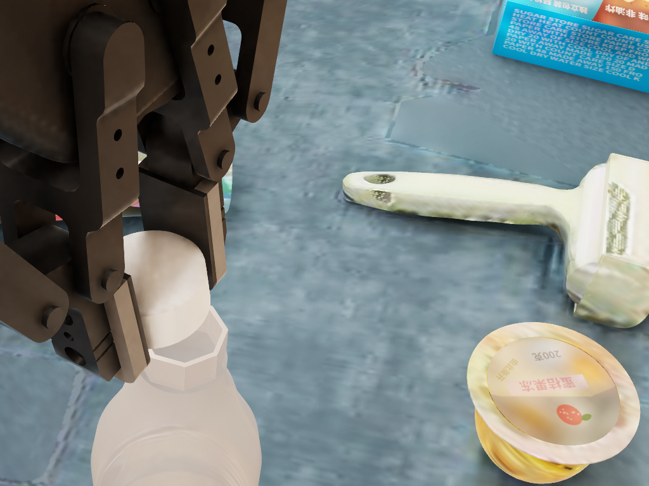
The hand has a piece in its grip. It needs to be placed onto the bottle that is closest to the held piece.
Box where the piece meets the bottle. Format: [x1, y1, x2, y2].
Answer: [20, 200, 300, 480]
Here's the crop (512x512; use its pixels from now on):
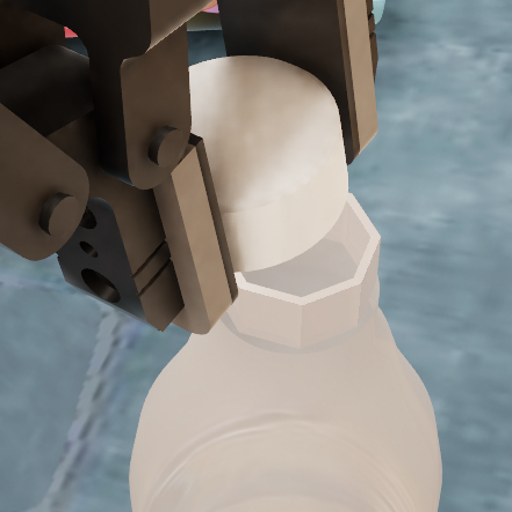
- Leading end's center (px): (244, 190)
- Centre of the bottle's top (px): (297, 239)
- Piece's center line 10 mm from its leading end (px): (235, 145)
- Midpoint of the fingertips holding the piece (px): (234, 182)
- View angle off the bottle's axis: 39.9°
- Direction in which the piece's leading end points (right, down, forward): [0.01, 0.70, 0.72]
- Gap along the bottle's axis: 10.4 mm
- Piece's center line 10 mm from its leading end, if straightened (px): (245, 144)
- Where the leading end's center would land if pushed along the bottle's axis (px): (244, 236)
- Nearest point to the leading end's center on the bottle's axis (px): (299, 194)

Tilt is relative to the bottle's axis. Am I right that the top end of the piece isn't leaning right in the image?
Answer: Yes

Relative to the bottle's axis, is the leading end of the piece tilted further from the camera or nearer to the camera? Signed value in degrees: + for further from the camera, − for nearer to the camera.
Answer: 0.6
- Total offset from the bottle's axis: 8.0 mm
